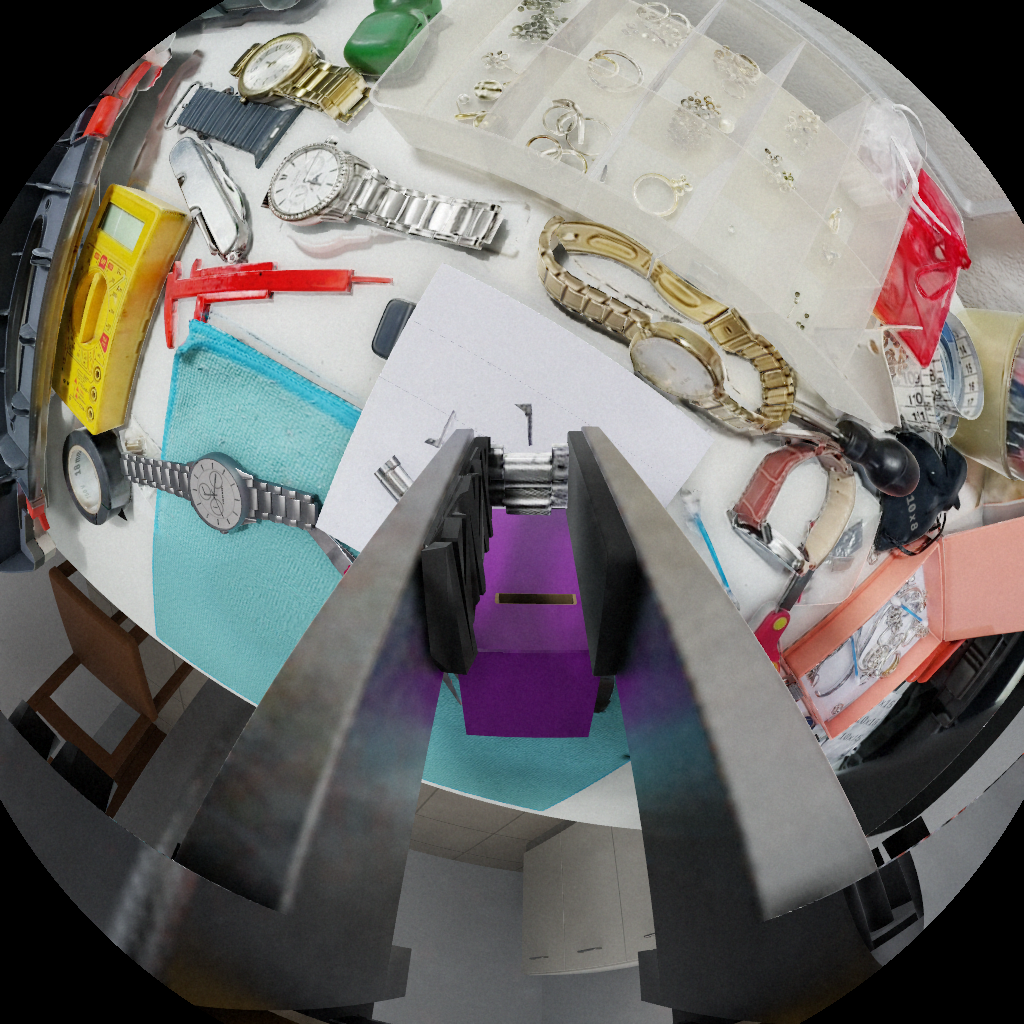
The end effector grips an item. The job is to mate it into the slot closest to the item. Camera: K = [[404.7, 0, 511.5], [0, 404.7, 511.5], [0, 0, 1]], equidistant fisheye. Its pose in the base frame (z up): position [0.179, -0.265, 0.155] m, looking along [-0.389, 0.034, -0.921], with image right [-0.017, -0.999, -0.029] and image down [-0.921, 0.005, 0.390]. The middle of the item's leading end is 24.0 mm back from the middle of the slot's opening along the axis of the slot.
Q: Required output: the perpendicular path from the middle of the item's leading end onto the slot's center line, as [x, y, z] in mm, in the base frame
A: [0.0, -2.1, -1.9]
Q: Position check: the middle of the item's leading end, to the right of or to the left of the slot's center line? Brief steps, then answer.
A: Leading end at (528, 513), slot at (535, 598)
Gap along the axis ≈ 24.0 mm
Pushed straight in, it lands at (527, 603)
Its miss has a component of 8.1 px to the left
Scale that way ≈ 4.03 px/mm
Offset = 8.1 / 4.03 = 2.0 mm
Answer: Left
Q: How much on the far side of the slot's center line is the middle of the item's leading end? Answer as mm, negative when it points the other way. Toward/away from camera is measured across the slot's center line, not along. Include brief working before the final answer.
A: Leading end at (528, 513), slot at (535, 598)
Gap along the axis ≈ 24.0 mm
Pushed straight in, it lands at (527, 603)
Its miss has a component of 4.6 px nearer to the camera
Scale that way ≈ 2.33 px/mm
Offset = 4.6 / 2.33 = 2.0 mm
Answer: -2.0
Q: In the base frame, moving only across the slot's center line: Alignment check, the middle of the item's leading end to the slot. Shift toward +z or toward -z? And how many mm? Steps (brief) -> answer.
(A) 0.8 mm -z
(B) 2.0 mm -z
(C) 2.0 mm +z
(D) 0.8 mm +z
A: Move to the right ≈ 2.0 mm, along [-0.01, -1.00, 0.02]
Move further from the camera ≈ 2.0 mm, along [0.00, -0.02, -1.00]
z: 2.0 × 0.02 + 2.0 × -1.0 = -2.0 mm
Answer: B
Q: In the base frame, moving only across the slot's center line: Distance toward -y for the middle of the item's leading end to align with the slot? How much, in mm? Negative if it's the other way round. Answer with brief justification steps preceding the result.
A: Move to the right ≈ 2.0 mm, along [-0.01, -1.00, 0.02]
Move further from the camera ≈ 2.0 mm, along [0.00, -0.02, -1.00]
y: 2.0 × -1.0 + 2.0 × -0.02 = -2.0 mm
Answer: 2.0
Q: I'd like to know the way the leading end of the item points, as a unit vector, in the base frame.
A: [-1.00, -0.01, -0.10]
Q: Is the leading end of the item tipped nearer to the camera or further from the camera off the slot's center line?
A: Further
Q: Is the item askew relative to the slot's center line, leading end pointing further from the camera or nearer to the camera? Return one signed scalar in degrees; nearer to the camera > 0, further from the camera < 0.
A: -6
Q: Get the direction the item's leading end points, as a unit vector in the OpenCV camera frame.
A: [0.03, 0.88, 0.48]
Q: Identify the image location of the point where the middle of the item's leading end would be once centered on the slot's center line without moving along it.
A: (537, 510)
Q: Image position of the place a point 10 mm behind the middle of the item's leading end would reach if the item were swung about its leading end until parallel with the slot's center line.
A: (529, 469)
